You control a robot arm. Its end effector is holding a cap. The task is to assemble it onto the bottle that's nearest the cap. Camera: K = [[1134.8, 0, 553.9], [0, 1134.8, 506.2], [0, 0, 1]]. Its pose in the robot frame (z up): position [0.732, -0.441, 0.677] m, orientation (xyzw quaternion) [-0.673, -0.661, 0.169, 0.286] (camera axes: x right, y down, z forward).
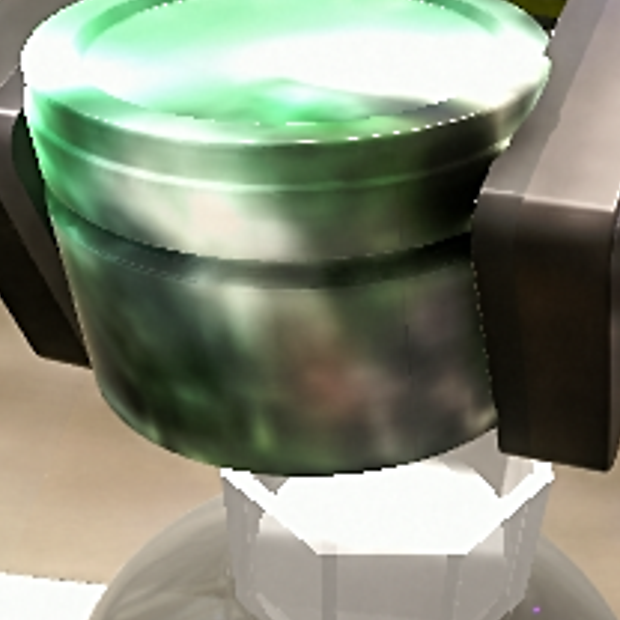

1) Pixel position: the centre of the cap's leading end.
(330,337)
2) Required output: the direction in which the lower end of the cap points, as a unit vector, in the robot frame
[0.20, 0.09, -0.98]
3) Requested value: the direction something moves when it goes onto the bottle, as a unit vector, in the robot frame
[0.00, 0.00, -1.00]
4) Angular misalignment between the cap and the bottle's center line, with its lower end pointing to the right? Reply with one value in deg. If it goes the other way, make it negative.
4.9
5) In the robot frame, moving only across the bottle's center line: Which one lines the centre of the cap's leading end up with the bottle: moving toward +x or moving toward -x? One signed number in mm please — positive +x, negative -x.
0.4
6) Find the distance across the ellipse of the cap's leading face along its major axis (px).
458
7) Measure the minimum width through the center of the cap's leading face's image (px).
246
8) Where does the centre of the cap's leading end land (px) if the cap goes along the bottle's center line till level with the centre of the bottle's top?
(330,417)
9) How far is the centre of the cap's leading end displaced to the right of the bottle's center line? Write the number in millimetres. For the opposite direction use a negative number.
-4.3
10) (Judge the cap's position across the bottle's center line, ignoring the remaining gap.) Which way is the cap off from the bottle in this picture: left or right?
left
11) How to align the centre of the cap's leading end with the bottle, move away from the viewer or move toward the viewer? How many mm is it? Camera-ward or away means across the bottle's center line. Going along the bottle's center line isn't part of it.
0.5 mm toward
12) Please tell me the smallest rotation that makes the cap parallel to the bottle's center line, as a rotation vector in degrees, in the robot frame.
[-5, 12, 0]
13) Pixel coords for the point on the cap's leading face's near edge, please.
(315,480)
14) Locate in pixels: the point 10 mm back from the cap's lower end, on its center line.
(316,200)
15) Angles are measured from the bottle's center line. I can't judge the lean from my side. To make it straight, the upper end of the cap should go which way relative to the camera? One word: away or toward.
toward
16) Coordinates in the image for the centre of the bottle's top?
(389,424)
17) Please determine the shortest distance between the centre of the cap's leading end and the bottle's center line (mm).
4.4
